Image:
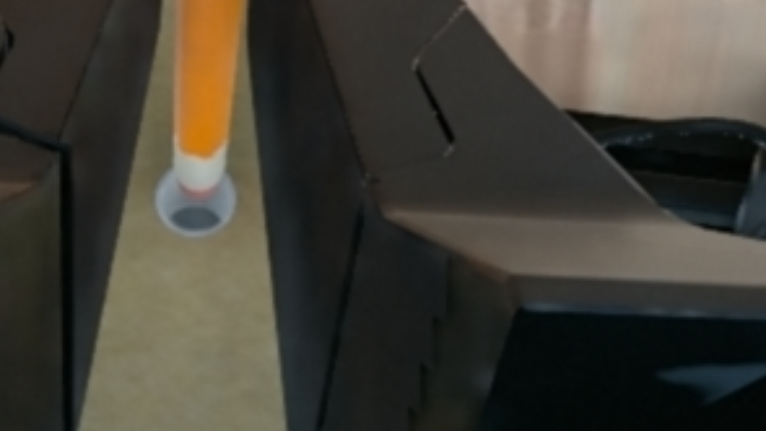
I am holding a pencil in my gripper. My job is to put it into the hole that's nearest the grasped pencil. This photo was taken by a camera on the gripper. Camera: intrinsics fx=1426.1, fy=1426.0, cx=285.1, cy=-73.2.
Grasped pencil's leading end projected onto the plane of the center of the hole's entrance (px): (197, 186)
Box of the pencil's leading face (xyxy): [176, 159, 219, 199]
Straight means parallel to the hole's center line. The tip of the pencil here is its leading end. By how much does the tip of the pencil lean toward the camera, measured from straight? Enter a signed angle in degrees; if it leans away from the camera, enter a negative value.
-4°
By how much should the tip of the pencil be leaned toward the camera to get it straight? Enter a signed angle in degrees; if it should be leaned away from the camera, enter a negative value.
4°
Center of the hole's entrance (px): (195, 197)
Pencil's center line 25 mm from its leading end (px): (201, 118)
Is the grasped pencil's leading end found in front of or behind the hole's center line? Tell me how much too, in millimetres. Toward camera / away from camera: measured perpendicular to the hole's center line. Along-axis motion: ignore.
1.7 mm behind
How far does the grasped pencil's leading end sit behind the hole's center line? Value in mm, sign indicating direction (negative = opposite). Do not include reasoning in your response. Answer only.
1.7
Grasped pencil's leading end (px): (198, 179)
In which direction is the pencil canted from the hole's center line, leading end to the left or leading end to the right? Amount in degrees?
0°
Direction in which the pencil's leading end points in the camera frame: [-0.07, 0.47, 0.88]
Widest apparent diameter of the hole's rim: 72 px
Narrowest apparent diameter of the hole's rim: 67 px
